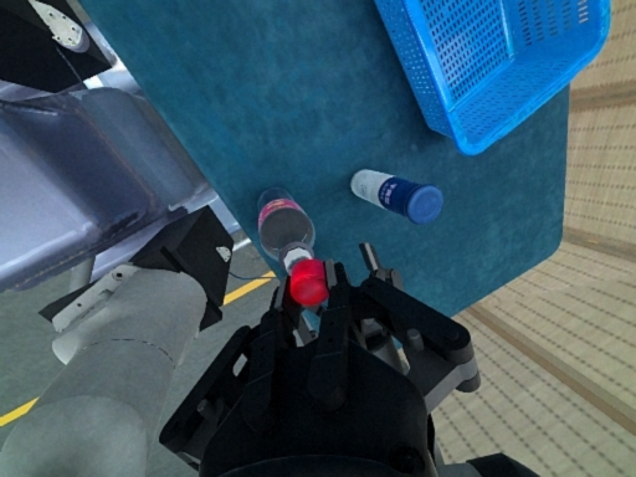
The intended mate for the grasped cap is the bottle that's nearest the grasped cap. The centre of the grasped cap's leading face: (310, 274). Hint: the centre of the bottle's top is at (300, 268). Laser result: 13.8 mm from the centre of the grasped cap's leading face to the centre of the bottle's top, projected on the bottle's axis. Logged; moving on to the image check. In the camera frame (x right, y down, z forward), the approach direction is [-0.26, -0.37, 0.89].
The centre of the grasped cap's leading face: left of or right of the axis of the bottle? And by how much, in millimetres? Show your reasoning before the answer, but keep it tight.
Leading end at (310, 274), bottle at (300, 268)
Gap along the axis ≈ 13.8 mm
Pushed straight on, it lands at (306, 266)
Its miss has a component of 6.2 px right
Scale that way ≈ 1.21 px/mm
Offset = 6.2 / 1.21 = 5.1 mm
Answer: right, 5.1 mm
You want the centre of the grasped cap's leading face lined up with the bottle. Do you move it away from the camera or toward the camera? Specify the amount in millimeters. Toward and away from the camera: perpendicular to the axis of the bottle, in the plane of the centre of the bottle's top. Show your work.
Leading end at (310, 274), bottle at (300, 268)
Gap along the axis ≈ 13.8 mm
Pushed straight on, it lands at (306, 266)
Its miss has a component of 0.4 px toward the camera
Scale that way ≈ 1.03 px/mm
Offset = 0.4 / 1.03 = 0.4 mm
Answer: away, 0.4 mm
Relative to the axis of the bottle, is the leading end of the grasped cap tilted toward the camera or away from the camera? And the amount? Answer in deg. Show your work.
Leading end at (310, 274)
10 mm back along its center line: (310, 283)
If it were straight, that would be at (313, 281)
The difference has a component of 0.9 px away from the camera
At about 1.11 px/mm, that's 0.9 / 1.11 = 0.8 mm
Its rear end leans asin(0.8 / 10) = 5° that way, so its leading end points toward the camera
Answer: toward, 5°
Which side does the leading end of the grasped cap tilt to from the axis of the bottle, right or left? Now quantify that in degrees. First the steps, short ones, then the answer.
Leading end at (310, 274)
10 mm back along its center line: (310, 283)
If it were straight, that would be at (313, 281)
The difference has a component of 3.0 px left
At about 1.35 px/mm, that's 3.0 / 1.35 = 2.2 mm
Its rear end leans asin(2.2 / 10) = 13° that way, so its leading end points right
Answer: right, 13°
